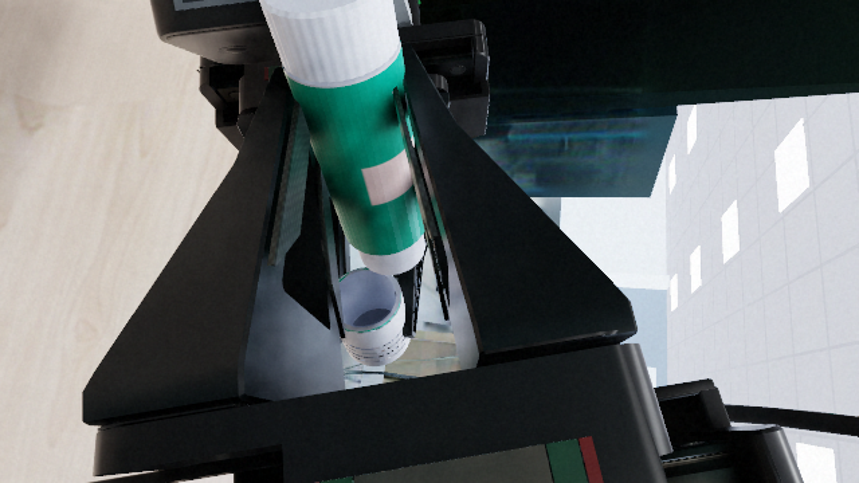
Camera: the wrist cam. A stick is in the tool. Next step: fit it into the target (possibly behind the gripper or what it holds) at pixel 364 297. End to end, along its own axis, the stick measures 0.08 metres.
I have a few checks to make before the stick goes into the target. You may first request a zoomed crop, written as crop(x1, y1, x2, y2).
crop(240, 0, 640, 400)
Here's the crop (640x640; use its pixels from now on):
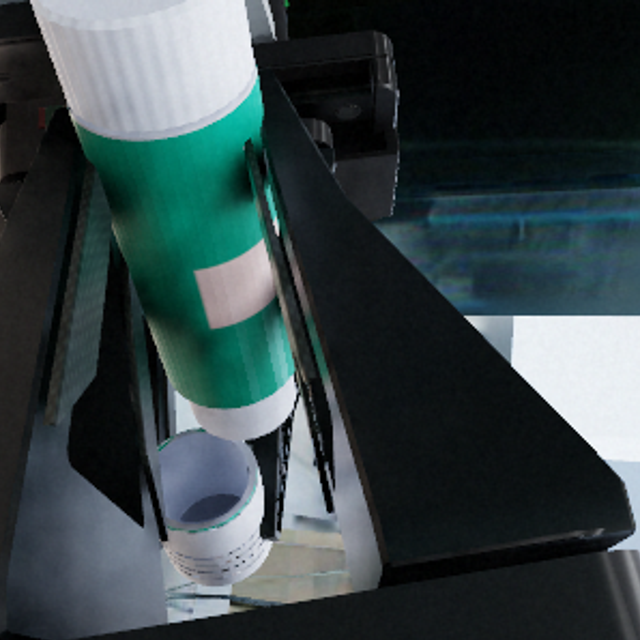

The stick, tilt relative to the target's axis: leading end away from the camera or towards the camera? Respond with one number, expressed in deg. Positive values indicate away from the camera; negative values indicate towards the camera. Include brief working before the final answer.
If it were straight, the stick would be seen about 36° from end-on
It's seen about 38° from end-on
Its tail end leans 38 - 36 = 2° away from the camera, so its leading end points towards the camera
So: -2

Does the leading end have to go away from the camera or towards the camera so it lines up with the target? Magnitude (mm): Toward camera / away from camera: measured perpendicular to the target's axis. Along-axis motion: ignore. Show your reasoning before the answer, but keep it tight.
Leading end at [243, 396], target at [198, 476]
Gap along the axis ≈ 19.8 mm
Pushed straight in, it lands at [256, 451]
Its miss has a component of 7.3 px away from the camera
Scale that way ≈ 4.11 px/mm
Offset = 7.3 / 4.11 = 1.8 mm
So: 1.8 mm towards
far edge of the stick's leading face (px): [230, 358]
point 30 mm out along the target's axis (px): [167, 392]
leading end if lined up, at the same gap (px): [178, 424]
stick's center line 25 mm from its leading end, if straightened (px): [222, 309]
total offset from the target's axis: 13.1 mm
